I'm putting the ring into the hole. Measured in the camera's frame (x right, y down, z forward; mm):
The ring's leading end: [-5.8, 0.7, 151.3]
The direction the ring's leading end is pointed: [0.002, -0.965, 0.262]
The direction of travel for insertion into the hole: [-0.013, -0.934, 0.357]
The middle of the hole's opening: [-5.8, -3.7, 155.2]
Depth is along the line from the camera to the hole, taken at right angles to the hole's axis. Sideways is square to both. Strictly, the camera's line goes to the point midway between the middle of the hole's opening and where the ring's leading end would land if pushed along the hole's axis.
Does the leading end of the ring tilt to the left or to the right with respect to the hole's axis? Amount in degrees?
right, 1°
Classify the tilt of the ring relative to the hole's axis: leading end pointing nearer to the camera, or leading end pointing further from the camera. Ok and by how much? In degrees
nearer, 6°
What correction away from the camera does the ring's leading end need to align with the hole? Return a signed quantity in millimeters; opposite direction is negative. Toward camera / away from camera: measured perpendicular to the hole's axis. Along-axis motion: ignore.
2
